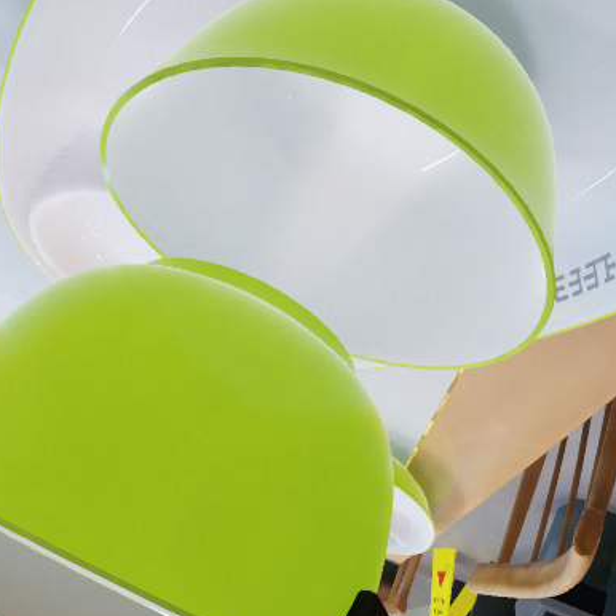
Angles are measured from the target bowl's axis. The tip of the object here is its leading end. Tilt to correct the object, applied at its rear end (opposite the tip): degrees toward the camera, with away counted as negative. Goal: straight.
-4°
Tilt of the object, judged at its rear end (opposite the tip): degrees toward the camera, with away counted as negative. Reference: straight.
4°
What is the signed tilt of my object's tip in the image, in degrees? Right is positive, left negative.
3°
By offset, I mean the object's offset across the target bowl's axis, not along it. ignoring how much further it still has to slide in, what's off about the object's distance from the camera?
it's too far
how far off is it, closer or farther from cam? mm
farther, 13 mm
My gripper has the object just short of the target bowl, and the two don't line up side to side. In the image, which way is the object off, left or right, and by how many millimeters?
Left, 6 mm
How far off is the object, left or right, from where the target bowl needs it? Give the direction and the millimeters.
6 mm left
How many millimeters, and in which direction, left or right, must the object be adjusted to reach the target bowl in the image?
6 mm, right
